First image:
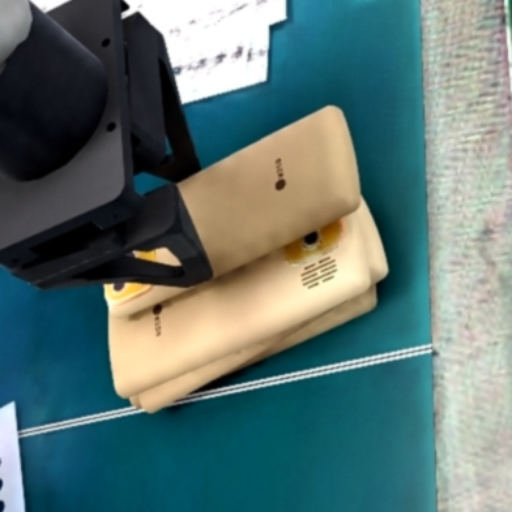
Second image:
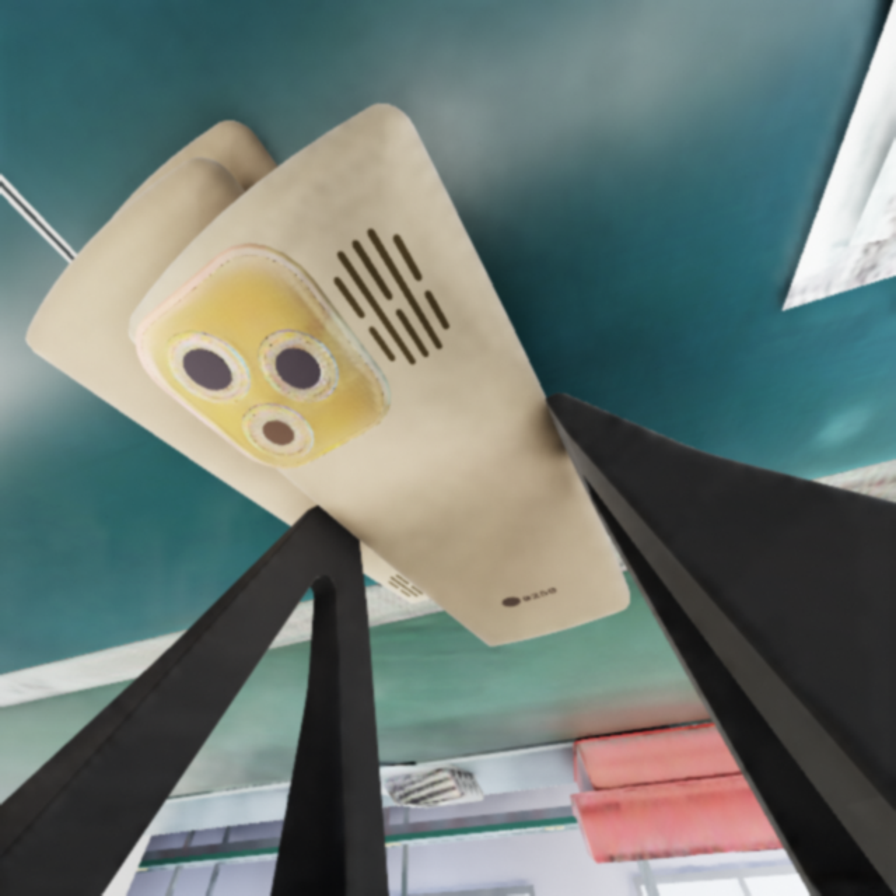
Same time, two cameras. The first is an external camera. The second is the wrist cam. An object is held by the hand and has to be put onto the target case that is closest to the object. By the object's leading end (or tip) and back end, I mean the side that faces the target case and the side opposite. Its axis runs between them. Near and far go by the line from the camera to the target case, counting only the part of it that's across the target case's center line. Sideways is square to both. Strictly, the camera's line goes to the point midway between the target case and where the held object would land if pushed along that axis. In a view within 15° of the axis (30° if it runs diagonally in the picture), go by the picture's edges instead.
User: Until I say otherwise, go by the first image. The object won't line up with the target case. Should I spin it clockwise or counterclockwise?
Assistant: Spin it 2° counterclockwise.
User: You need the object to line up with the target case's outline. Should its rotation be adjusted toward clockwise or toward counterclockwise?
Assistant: It should be adjusted toward counterclockwise.
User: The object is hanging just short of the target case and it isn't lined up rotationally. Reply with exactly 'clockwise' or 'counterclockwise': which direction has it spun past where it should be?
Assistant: clockwise
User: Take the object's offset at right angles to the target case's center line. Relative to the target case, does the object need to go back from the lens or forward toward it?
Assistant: Forward toward the lens, 15.0 mm.
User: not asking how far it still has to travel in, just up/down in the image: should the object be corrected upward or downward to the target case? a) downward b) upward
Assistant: a
